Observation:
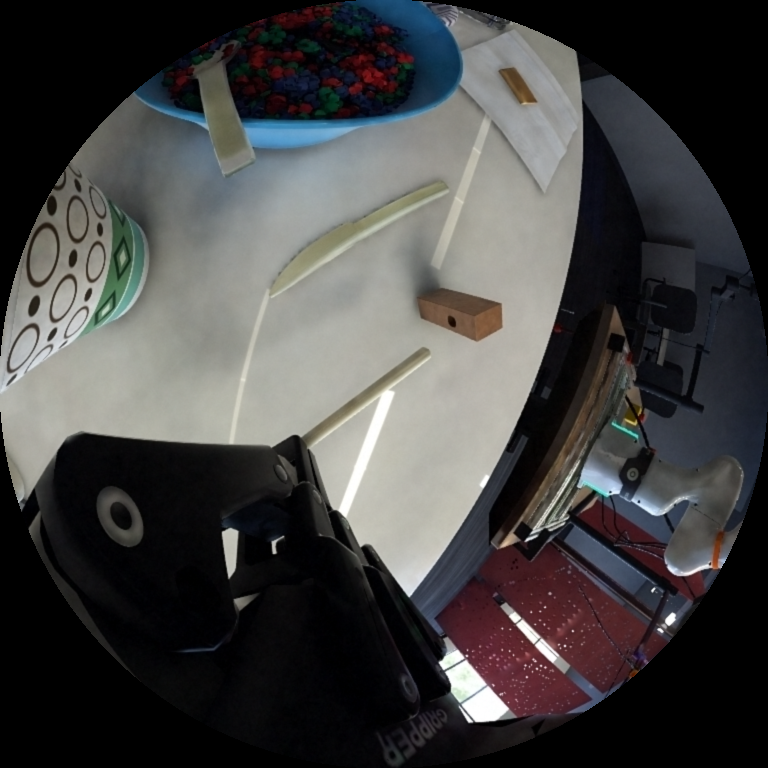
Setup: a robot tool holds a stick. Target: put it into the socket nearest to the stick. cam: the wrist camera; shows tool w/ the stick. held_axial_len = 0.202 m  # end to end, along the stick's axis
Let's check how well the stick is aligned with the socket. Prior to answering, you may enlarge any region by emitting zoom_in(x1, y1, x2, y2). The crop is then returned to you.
zoom_in(350, 270, 490, 410)
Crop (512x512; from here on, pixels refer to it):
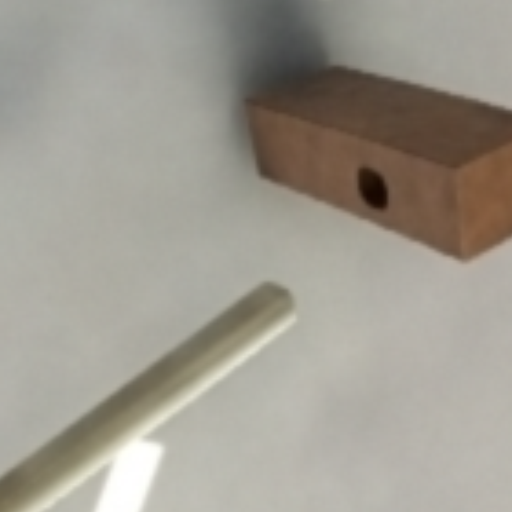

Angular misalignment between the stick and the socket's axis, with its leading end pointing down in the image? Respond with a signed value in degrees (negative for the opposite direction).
-8

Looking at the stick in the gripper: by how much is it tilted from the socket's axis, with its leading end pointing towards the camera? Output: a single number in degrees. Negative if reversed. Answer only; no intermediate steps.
-4

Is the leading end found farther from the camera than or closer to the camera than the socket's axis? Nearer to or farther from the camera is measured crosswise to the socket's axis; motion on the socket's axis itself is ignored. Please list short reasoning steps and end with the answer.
Leading end at [282, 298], socket at [372, 188]
Gap along the axis ≈ 27.2 mm
Pushed straight in, it lands at [418, 228]
Its miss has a component of 23.2 px closer to the camera
Scale that way ≈ 3.55 px/mm
Offset = 23.2 / 3.55 = 6.5 mm
=> closer
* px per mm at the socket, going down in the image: 6.2
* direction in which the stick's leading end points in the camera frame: [0.75, -0.57, 0.32]
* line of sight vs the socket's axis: 56 degrees
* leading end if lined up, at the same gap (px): [237, 253]
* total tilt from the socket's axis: 9 degrees
